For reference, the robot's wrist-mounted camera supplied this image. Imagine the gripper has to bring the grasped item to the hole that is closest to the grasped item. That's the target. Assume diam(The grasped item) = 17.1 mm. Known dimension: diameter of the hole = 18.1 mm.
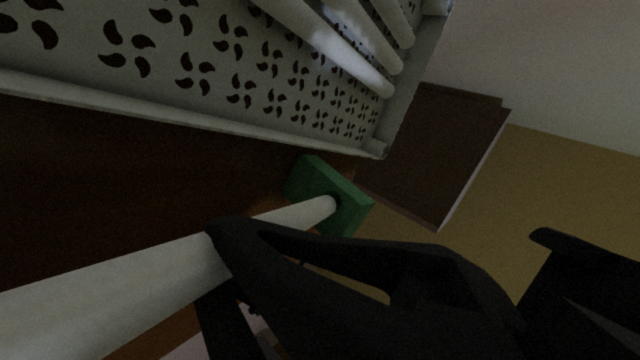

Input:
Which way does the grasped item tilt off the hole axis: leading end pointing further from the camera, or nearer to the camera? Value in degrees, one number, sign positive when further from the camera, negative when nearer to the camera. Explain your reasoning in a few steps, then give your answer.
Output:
If it were straight, the grasped item would be seen about 35° from end-on
It's seen about 19° from end-on
Its tail end leans 35 - 19 = 16° nearer to the camera, so its leading end points further from the camera
=> 16
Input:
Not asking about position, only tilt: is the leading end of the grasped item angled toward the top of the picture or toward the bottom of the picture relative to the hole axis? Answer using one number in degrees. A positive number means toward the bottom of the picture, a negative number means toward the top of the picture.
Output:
-4
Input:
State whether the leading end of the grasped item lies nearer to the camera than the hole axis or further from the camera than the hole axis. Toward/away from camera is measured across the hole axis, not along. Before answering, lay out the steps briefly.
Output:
Leading end at [326, 205], hole at [331, 201]
Gap along the axis ≈ 5.3 mm
Pushed straight in, it lands at [329, 204]
Its miss has a component of 2.3 px further from the camera
Scale that way ≈ 0.98 px/mm
Offset = 2.3 / 0.98 = 2.3 mm
=> Further
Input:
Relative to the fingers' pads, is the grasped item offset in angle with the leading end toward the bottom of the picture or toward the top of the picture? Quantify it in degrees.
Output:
0 degrees
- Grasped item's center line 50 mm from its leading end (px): [302, 216]
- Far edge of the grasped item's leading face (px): [316, 207]
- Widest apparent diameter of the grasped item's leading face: 21 px
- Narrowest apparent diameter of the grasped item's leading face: 19 px
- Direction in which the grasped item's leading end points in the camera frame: [0.32, -0.03, 0.95]
